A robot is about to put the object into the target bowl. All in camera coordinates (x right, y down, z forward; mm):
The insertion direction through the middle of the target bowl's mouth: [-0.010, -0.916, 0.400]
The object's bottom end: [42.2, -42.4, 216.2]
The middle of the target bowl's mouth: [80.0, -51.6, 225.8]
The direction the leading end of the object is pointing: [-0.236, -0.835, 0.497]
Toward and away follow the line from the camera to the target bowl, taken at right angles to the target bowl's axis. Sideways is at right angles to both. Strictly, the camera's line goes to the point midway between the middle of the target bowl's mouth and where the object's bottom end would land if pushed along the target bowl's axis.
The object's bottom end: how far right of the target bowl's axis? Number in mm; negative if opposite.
-34.3

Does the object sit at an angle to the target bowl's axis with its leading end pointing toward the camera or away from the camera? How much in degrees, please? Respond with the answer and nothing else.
away, 3°

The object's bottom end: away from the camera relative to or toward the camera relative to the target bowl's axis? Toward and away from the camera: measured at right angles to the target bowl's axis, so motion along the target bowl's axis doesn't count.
toward

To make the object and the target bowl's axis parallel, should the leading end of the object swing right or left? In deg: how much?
right, 15°
